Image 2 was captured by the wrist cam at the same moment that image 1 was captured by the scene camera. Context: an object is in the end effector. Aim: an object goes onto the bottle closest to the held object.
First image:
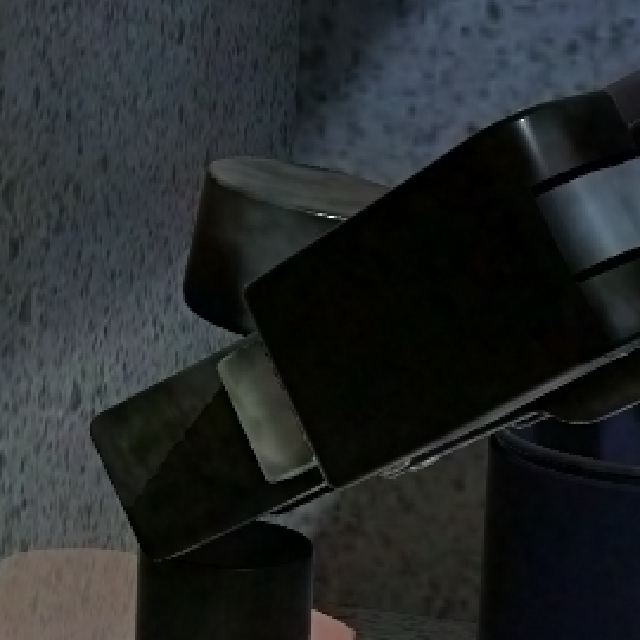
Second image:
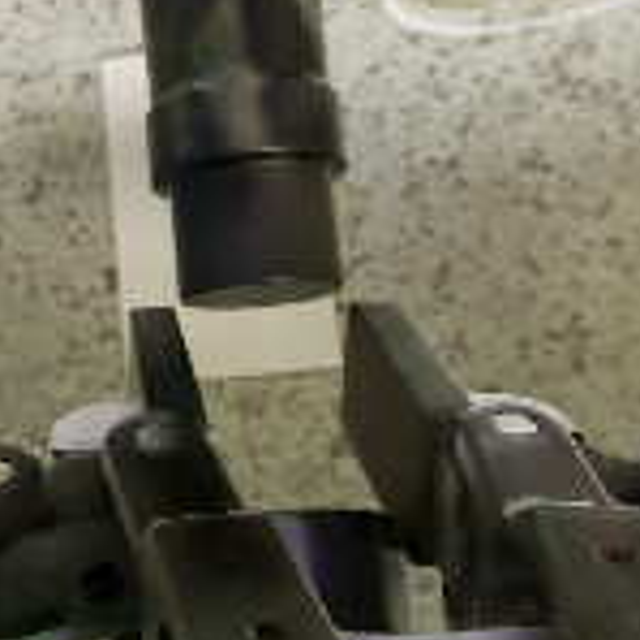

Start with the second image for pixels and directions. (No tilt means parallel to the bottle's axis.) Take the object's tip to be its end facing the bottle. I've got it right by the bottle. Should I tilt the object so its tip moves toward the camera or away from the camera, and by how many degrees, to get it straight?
Tip toward the camera, 10°

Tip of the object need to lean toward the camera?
Yes

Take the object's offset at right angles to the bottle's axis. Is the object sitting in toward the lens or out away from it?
in
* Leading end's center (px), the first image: (287, 321)
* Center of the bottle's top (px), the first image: (226, 540)
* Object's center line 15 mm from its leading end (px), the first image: (311, 216)
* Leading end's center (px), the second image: (286, 523)
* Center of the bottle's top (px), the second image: (261, 296)
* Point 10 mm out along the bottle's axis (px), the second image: (268, 364)
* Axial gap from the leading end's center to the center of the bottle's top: 0.0323 m
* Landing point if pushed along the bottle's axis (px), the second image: (260, 288)
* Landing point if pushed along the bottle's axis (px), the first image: (276, 548)

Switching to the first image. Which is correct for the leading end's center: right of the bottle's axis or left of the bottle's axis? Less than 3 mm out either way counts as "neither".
Right
